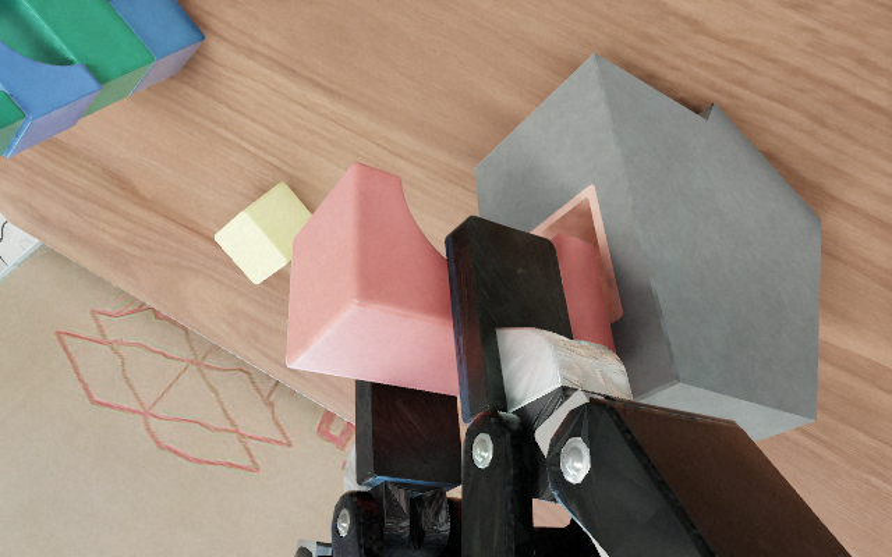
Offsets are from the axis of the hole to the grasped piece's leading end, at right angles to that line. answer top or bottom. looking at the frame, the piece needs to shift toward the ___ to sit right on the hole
top
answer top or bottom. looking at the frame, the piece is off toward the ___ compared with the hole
bottom
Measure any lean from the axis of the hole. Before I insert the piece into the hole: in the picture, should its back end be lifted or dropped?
Lifted
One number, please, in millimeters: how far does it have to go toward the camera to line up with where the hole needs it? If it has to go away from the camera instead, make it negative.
-9.5 mm
